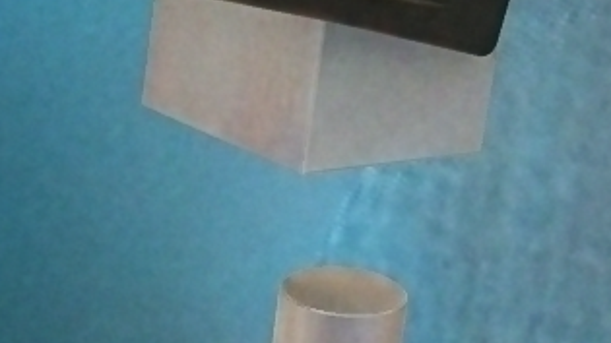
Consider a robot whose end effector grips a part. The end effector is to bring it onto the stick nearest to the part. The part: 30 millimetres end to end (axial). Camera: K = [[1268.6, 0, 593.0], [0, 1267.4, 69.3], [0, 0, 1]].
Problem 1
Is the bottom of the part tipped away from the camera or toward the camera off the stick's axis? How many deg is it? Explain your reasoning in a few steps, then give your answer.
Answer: If it were straight, the part would be seen about 74° from end-on
It's seen about 76° from end-on
Its tail end leans 76 - 74 = 2° away from the camera, so its bottom points toward the camera
So: 2° toward
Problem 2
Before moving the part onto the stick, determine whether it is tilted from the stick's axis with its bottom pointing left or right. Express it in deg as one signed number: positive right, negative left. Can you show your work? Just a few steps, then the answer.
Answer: Bottom at [314, 130]
10 mm back along its center line: [326, 47]
If it were straight, that would be at [325, 47]
The difference has a component of 1.1 px right
At about 8.87 px/mm, that's 1.1 / 8.87 = 0.1 mm
Its tail end leans asin(0.1 / 10) = 1° that way, so its bottom points left
So: -1
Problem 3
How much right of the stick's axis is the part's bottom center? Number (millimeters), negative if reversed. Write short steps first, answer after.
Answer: Bottom at [314, 130], stick at [345, 288]
Gap along the axis ≈ 18.1 mm
Pushed straight on, it lands at [295, 275]
Its miss has a component of 50.7 px left
Scale that way ≈ 8.57 px/mm
Offset = 50.7 / 8.57 = 5.9 mm
So: -5.9
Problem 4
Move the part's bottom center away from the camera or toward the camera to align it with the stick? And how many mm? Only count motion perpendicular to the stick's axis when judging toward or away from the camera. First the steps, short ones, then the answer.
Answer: Bottom at [314, 130], stick at [345, 288]
Gap along the axis ≈ 18.1 mm
Pushed straight on, it lands at [295, 275]
Its miss has a component of 8.2 px away from the camera
Scale that way ≈ 3.22 px/mm
Offset = 8.2 / 3.22 = 2.5 mm
So: 2.5 mm toward
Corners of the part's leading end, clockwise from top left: [139, 105], [325, 95], [483, 154], [301, 177]
